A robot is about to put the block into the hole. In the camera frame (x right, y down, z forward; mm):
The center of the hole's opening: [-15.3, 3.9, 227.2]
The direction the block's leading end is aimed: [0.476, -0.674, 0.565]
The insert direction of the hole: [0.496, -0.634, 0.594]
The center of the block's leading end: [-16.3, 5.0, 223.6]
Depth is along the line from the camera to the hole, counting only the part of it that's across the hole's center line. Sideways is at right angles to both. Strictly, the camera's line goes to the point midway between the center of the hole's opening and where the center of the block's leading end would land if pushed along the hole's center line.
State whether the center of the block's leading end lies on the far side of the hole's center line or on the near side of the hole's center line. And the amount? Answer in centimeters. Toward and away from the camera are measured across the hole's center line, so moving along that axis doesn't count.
Near side, 0.21 cm

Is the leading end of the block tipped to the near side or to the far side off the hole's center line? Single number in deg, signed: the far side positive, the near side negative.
-1.9

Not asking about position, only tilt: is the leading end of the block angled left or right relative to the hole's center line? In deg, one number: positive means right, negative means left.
-2.4
